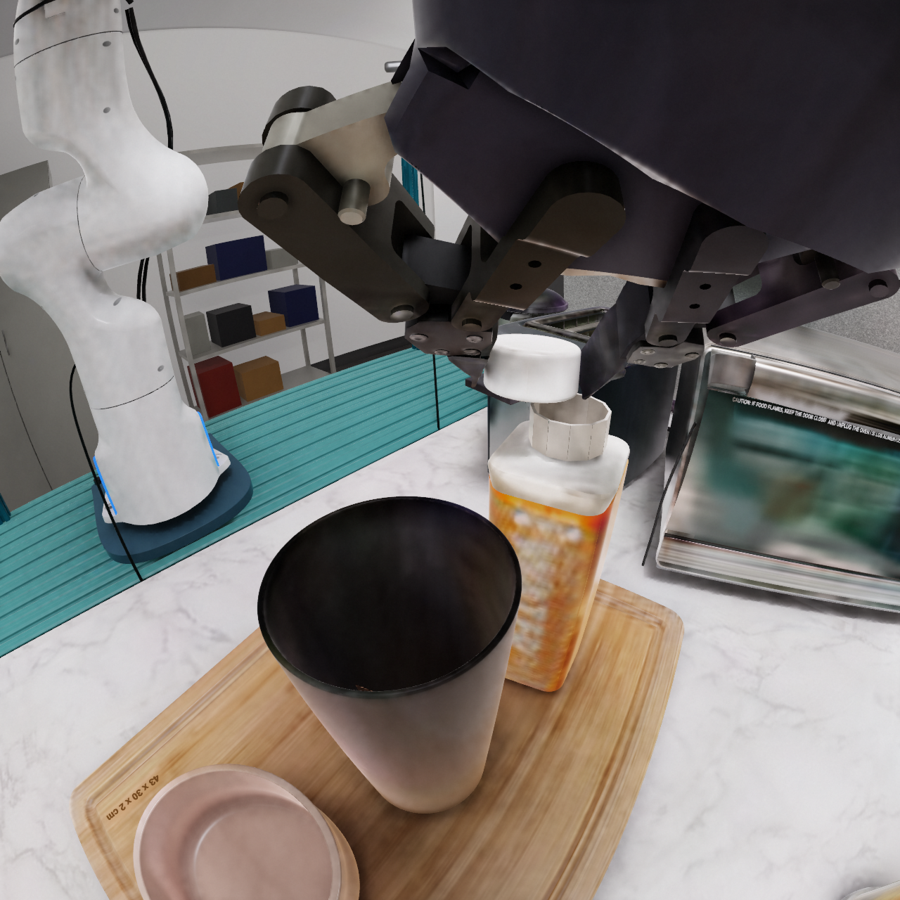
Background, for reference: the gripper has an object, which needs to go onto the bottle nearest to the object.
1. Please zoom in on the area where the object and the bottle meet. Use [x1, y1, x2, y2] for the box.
[410, 270, 710, 570]
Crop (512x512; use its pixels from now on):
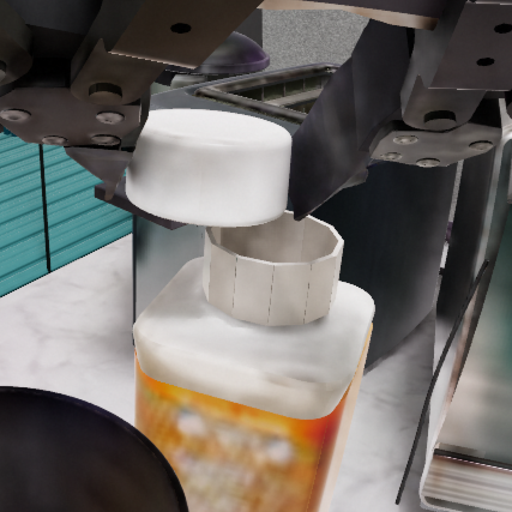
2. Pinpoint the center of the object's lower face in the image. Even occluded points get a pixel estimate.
[205, 201]
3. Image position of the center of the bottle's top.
[274, 234]
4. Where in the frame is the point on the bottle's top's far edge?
[273, 208]
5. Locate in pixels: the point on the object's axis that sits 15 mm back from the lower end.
[210, 145]
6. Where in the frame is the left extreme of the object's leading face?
[125, 192]
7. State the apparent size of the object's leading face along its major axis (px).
161
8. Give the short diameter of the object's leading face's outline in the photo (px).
48
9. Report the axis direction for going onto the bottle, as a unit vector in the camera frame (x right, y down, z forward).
[0.03, 0.87, 0.50]
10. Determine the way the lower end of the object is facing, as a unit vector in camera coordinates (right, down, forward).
[-0.03, 0.90, 0.44]
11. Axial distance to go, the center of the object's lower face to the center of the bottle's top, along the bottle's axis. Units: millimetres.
8.2 mm
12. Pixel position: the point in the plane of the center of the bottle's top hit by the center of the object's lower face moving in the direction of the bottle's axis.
[204, 229]
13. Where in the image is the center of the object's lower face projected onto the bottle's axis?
[277, 205]
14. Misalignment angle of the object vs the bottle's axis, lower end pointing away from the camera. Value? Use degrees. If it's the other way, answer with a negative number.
-5
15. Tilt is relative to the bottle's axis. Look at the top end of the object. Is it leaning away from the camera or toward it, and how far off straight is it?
Away from the camera, 5 degrees
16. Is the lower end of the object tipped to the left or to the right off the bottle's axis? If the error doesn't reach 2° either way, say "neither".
Left
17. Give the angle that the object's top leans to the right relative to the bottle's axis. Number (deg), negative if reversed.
3
